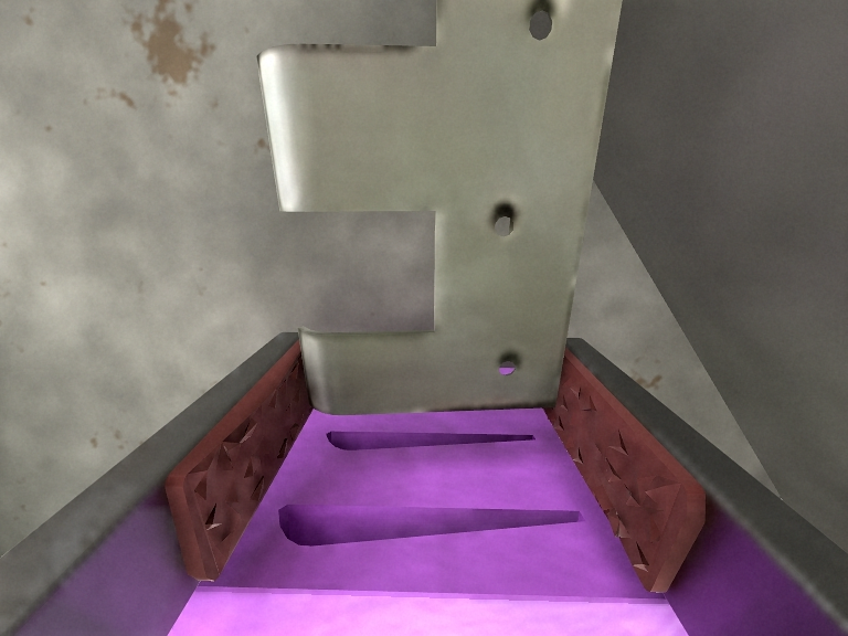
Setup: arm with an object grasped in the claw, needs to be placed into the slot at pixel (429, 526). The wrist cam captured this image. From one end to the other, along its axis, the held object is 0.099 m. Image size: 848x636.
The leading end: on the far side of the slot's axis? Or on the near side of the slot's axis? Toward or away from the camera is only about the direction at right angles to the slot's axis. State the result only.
far side

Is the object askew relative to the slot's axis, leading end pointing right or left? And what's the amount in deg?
0°

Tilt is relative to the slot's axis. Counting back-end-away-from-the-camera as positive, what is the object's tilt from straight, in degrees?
-11 degrees

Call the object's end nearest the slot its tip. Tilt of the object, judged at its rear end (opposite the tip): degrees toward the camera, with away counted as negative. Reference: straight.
11°
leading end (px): (430, 409)
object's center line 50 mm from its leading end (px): (432, 132)
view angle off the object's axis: 54°
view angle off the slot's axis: 47°
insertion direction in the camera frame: [-0.01, 0.99, 0.16]
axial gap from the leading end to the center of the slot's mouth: 15.8 mm
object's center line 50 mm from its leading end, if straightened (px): (434, 148)
